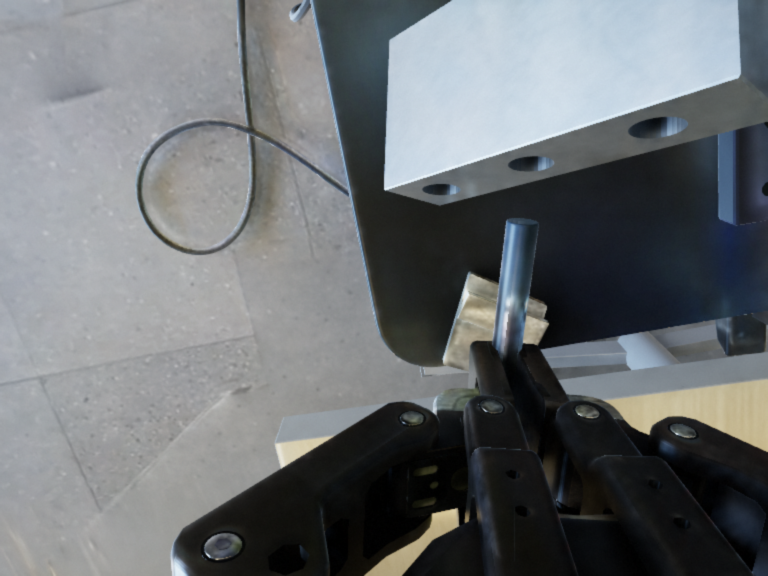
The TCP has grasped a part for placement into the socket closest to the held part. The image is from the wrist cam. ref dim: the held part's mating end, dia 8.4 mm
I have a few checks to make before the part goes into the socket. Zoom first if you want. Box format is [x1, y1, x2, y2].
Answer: [390, 100, 640, 350]
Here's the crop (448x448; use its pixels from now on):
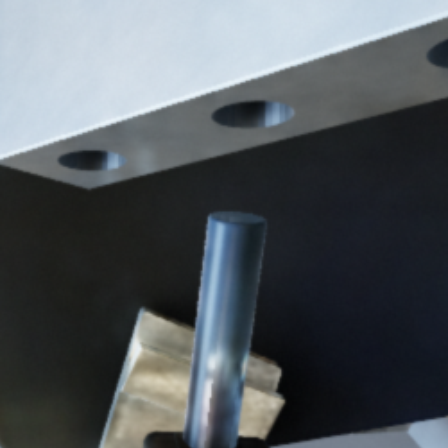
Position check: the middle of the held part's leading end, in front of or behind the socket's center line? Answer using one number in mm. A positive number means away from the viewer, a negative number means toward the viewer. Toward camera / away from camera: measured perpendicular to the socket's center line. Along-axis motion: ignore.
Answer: -1.8
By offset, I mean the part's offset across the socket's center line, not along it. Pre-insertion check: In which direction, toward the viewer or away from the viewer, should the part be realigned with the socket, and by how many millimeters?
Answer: Away from the viewer, 1.8 mm
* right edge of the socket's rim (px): (294, 113)
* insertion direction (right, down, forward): [0.04, -0.99, 0.12]
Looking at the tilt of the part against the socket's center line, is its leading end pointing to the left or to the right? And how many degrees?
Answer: right, 7°
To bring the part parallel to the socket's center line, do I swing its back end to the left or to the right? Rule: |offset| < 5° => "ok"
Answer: right
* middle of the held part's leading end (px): (237, 217)
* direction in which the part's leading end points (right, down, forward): [0.04, -0.94, -0.34]
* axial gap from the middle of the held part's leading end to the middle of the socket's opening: 16.0 mm
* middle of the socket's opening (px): (252, 115)
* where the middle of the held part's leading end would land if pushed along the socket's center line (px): (238, 111)
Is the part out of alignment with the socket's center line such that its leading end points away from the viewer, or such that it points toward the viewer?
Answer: toward
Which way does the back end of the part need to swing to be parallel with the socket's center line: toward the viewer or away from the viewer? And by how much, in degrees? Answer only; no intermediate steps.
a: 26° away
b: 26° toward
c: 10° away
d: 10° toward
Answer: b
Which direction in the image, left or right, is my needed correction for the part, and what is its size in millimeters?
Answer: Right, 2.0 mm
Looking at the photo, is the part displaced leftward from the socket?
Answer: Yes
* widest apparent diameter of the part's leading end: 59 px
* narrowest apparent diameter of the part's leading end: 12 px
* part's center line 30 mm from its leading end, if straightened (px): (236, 422)
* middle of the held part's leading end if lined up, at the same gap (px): (251, 219)
